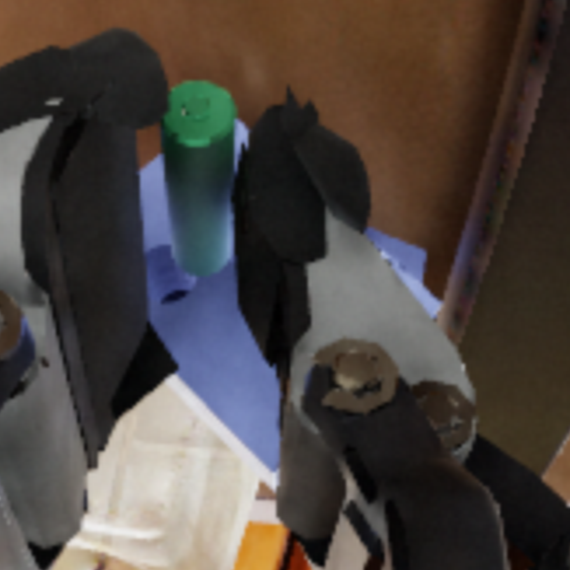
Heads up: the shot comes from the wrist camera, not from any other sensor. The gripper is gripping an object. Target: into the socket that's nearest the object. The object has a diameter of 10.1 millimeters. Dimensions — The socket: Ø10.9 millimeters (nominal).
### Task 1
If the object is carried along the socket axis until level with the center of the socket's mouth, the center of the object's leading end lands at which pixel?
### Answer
[202, 258]
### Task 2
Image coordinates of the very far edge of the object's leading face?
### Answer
[193, 225]
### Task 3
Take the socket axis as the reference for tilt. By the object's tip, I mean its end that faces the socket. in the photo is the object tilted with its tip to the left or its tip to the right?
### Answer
left
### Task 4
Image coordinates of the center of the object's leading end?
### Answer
[201, 250]
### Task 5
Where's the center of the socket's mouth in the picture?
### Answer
[165, 273]
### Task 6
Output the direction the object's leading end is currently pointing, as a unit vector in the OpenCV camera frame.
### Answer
[-0.02, 0.58, 0.82]
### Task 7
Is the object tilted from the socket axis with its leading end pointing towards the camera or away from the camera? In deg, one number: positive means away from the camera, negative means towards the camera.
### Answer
-3
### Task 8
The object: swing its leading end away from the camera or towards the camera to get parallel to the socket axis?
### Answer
away
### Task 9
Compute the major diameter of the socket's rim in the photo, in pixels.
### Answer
62
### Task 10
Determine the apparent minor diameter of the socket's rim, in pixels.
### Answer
58
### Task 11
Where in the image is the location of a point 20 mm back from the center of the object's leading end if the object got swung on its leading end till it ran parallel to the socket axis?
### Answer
[190, 205]
